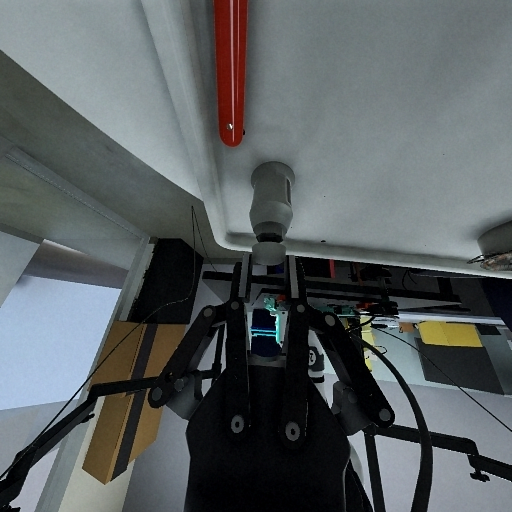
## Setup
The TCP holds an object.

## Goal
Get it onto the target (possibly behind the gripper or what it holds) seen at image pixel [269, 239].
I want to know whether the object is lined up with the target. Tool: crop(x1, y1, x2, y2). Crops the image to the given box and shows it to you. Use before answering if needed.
crop(220, 190, 320, 290)
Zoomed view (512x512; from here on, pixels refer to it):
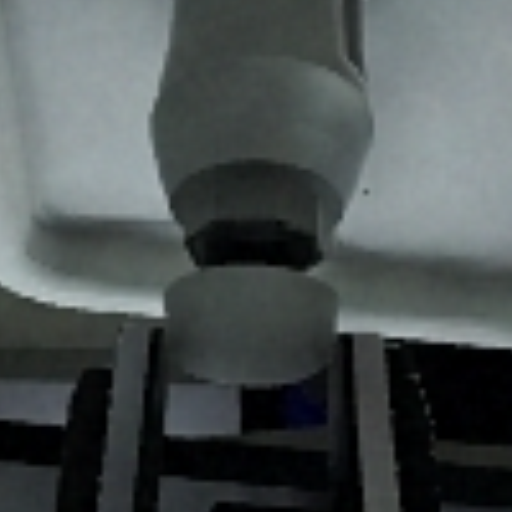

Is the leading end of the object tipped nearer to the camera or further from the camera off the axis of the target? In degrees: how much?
0°

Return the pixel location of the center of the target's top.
(254, 251)

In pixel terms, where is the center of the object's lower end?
(250, 305)

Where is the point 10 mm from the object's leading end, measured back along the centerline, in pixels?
(248, 361)

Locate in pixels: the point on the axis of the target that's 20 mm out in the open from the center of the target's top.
(248, 362)

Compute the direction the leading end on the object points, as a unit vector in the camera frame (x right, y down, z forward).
[0.06, -0.92, 0.38]

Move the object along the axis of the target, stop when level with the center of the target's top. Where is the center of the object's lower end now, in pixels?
(252, 260)

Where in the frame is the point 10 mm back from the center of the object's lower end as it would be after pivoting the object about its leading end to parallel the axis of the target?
(247, 361)
